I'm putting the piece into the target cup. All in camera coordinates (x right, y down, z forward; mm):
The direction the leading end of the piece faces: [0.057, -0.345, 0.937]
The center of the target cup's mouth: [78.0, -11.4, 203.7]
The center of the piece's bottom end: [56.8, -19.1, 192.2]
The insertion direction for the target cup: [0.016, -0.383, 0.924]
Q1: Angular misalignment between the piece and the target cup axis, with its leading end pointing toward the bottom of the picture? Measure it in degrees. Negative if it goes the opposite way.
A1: 2
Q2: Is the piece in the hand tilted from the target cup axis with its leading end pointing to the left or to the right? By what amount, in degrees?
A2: Right, 2°
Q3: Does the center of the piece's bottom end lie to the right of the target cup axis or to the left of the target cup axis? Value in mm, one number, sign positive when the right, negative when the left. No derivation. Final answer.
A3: -21.1
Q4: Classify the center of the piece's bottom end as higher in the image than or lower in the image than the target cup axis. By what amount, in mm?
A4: Higher, 11.5 mm
